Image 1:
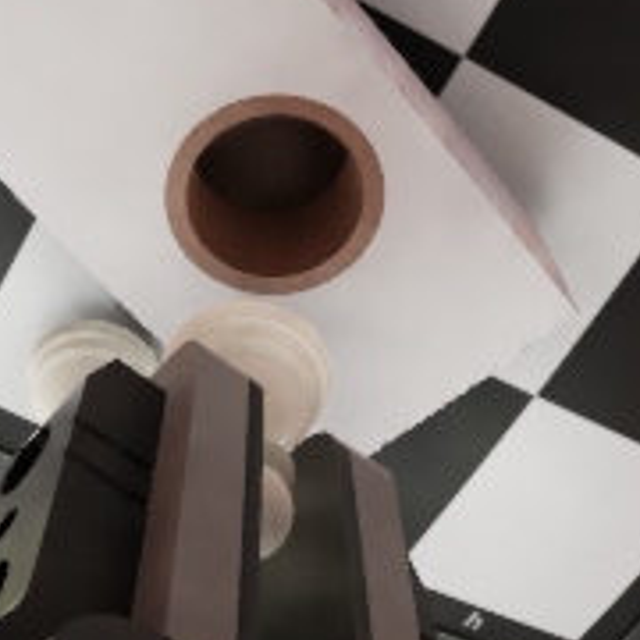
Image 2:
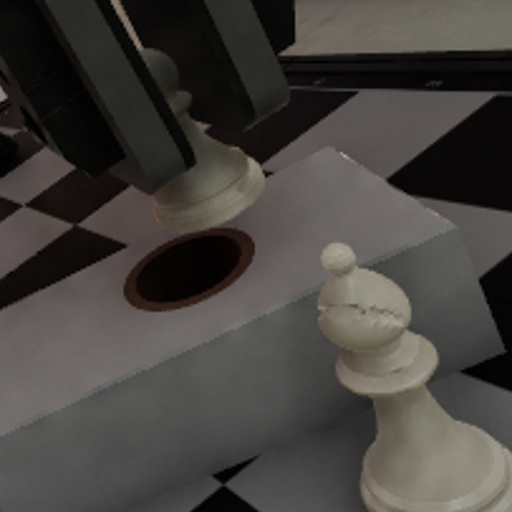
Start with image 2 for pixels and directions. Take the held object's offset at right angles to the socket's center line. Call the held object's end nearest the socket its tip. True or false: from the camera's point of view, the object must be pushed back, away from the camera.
True
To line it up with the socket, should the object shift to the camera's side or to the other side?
the other side
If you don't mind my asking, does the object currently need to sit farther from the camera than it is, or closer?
farther
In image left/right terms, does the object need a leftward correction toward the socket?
Yes
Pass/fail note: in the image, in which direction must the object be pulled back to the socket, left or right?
Left
